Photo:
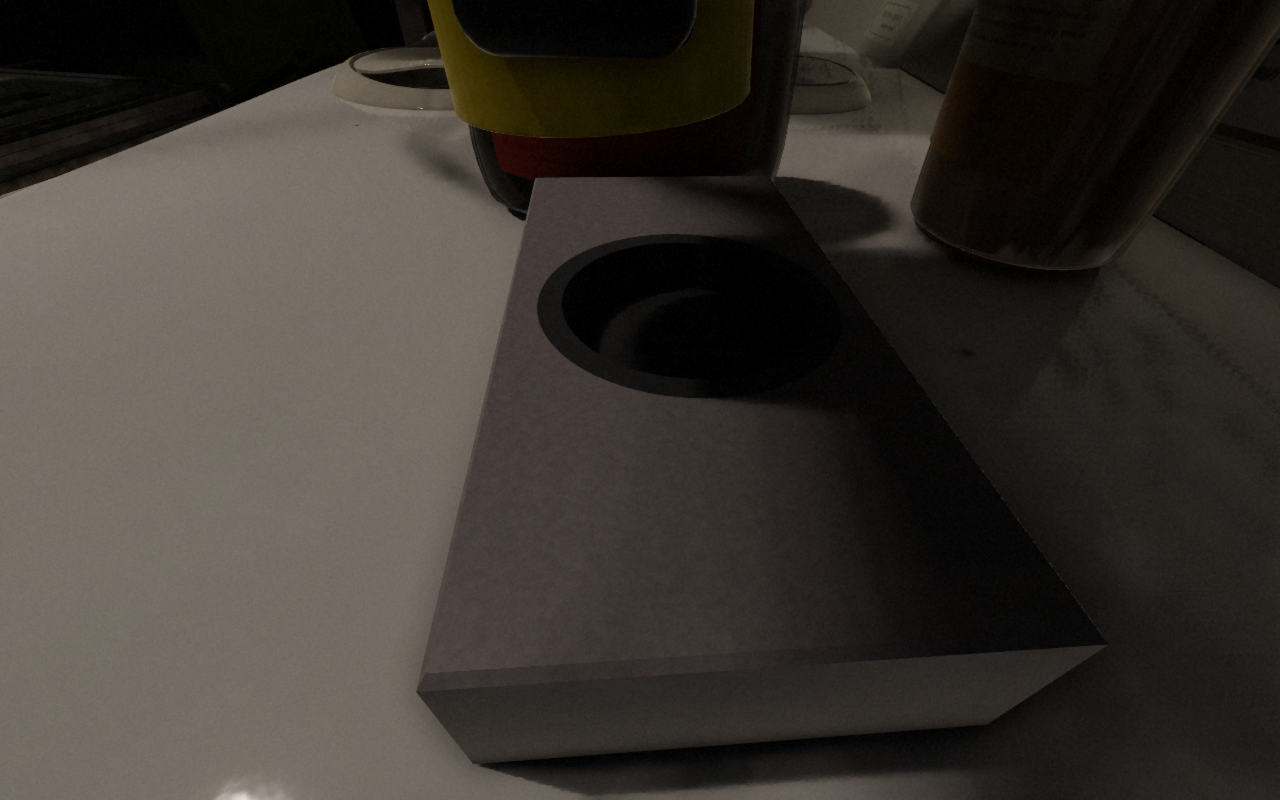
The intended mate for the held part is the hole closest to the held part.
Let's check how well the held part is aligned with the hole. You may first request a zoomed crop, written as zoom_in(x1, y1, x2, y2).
zoom_in(250, 0, 880, 630)
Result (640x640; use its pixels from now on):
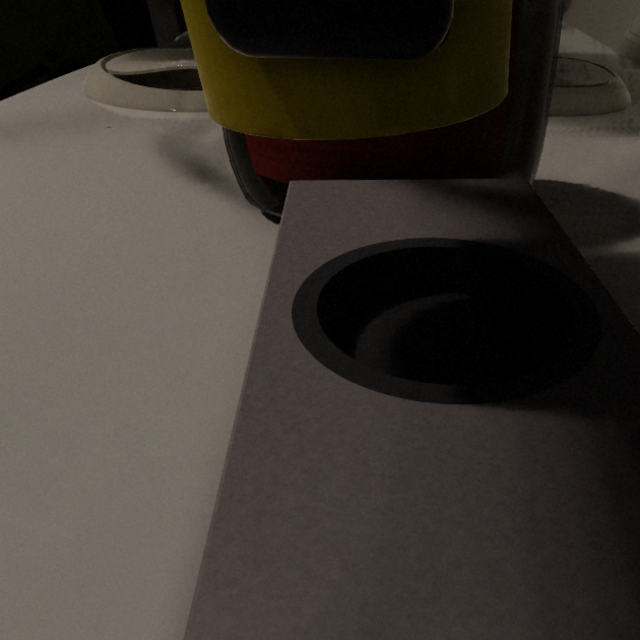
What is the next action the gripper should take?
Tilt the held part's rear end 4 degrees right, pivoting on its lower end. Shift the held part 14 mm right and 2 mm towards the camera. Then guide it straight in.
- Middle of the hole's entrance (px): (444, 303)
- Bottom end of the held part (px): (358, 96)
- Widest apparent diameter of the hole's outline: 258 px
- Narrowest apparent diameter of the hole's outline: 137 px
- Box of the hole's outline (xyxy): [316, 246, 574, 384]
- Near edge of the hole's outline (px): (450, 385)
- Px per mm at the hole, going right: 5.8
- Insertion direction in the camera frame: [-0.02, 0.74, 0.67]
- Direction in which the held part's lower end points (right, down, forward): [0.05, 0.74, 0.68]
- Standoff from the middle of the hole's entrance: 30 mm
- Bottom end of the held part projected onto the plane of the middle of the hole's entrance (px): (364, 294)
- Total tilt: 4 degrees
